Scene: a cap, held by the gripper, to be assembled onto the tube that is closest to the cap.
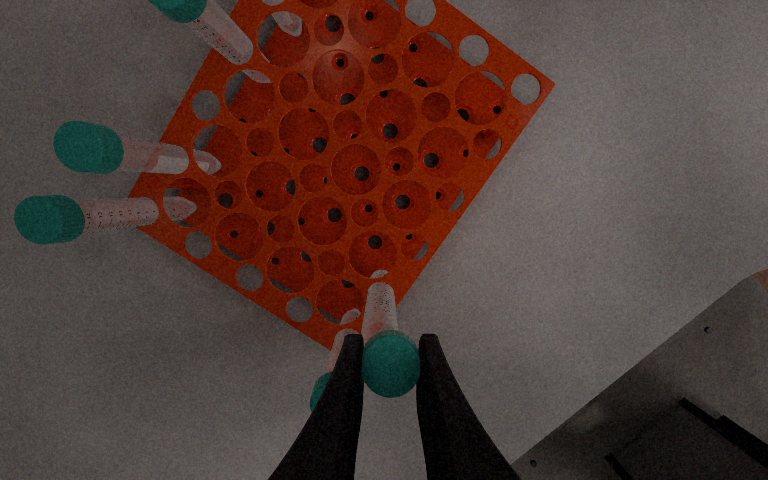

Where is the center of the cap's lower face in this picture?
(390, 359)
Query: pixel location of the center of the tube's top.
(379, 338)
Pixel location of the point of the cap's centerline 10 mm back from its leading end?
(390, 366)
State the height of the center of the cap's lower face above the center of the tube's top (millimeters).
25 mm
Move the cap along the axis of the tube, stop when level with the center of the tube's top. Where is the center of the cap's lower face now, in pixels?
(389, 331)
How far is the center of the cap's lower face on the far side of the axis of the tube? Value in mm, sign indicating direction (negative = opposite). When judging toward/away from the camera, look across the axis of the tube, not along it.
-4
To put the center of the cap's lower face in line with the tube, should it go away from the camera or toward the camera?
Away
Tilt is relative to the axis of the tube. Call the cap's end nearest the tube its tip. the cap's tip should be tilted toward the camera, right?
yes
